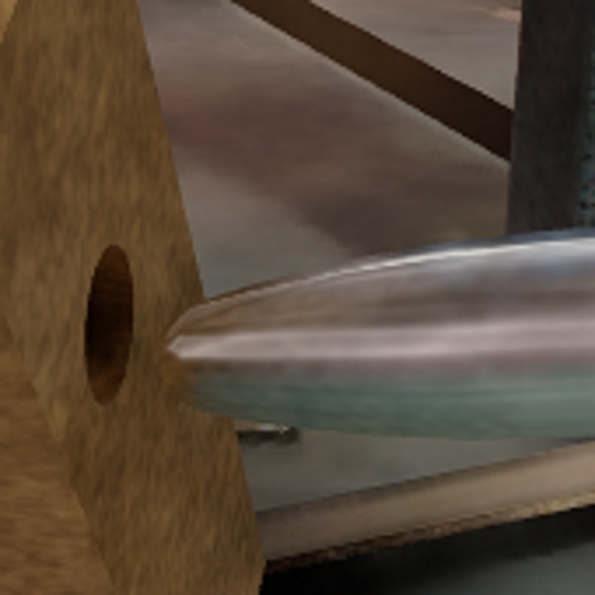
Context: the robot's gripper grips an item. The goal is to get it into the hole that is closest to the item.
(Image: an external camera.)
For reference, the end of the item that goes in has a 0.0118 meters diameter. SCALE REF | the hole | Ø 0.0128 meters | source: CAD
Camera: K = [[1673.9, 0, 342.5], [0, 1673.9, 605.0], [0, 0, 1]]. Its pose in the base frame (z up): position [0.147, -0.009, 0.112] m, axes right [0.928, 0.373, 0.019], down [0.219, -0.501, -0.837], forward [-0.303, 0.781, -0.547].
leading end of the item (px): [172, 359]
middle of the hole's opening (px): [110, 325]
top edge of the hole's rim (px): [116, 244]
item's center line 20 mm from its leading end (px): [416, 346]
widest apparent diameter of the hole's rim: 162 px
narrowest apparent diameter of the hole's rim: 48 px
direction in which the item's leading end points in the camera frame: [-0.93, 0.00, 0.37]
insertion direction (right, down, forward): [-0.98, -0.12, 0.15]
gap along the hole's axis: 6.2 mm
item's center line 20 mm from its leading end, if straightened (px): [427, 385]
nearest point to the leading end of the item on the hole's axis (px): [185, 332]
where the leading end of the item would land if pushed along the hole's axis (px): [95, 351]
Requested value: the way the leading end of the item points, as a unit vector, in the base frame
[-0.98, -0.06, -0.21]
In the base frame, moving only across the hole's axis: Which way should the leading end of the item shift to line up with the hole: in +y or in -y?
+y
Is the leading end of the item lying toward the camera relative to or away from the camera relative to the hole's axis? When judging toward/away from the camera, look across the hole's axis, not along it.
toward
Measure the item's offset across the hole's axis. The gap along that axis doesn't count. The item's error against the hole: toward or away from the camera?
Toward
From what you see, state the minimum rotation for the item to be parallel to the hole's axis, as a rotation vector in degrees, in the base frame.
[-2, 12, 8]
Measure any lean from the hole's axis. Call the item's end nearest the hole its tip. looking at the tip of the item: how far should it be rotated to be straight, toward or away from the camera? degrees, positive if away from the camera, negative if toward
-12°
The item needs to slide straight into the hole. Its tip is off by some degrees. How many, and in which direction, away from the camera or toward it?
12 degrees, away from the camera.
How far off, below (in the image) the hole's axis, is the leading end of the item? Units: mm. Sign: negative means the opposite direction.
2.2
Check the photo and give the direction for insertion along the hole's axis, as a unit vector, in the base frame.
[-0.98, -0.19, 0.00]
